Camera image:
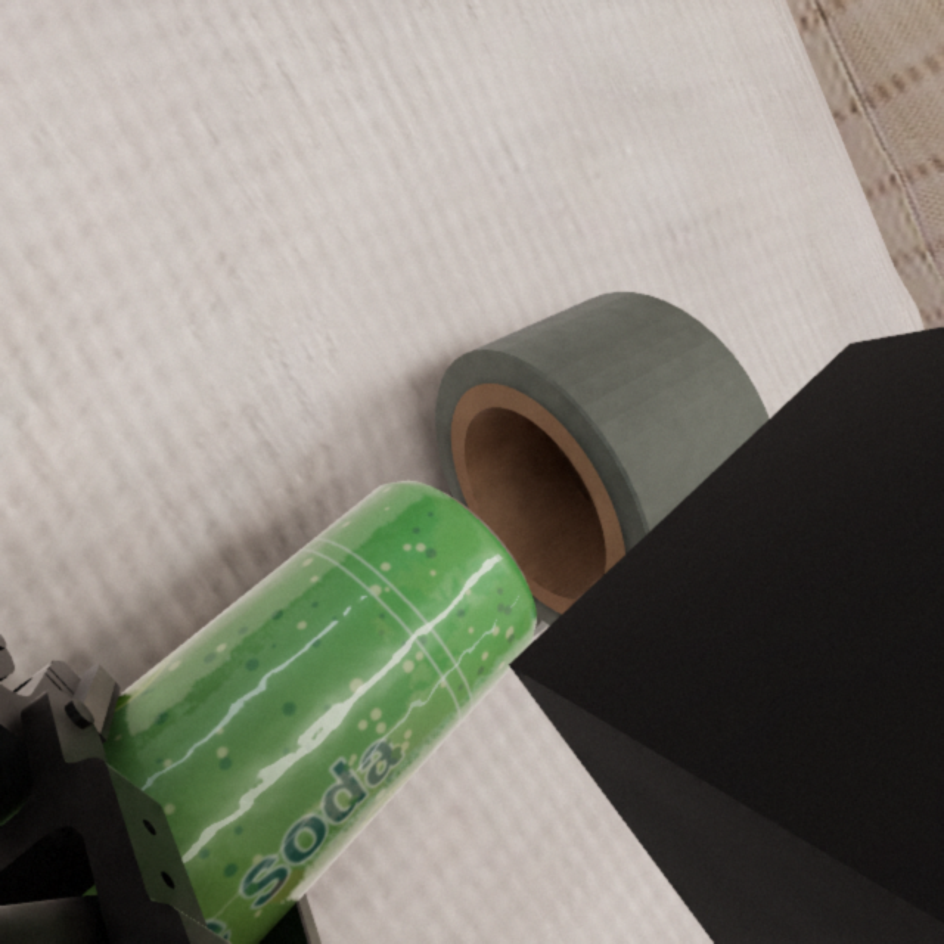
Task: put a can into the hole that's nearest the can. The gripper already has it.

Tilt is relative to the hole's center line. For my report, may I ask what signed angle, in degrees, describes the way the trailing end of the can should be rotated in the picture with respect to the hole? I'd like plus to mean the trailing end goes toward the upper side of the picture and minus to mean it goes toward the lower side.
+11°

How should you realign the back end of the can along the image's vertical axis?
Tilt it up

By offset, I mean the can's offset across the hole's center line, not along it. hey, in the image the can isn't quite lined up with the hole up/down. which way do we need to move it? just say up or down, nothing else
up

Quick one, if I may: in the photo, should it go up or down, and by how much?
Up, 3.0 mm

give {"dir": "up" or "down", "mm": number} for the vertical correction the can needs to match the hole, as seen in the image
{"dir": "up", "mm": 3.0}

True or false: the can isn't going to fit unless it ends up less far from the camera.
False

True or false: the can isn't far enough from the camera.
True

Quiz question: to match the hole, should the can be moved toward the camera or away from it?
Away from it
